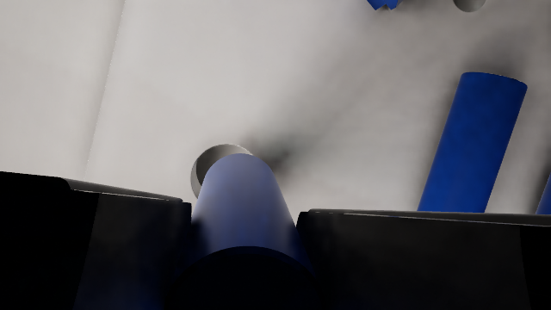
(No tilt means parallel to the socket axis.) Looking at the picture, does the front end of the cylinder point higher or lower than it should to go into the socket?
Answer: higher

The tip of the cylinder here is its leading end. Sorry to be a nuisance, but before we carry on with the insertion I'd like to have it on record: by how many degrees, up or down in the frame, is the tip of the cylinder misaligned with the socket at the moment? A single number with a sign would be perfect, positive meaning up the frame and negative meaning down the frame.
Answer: +2.2°

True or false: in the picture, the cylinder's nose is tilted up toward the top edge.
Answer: True

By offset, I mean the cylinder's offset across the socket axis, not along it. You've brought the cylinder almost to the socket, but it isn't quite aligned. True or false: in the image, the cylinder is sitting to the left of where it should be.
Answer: False
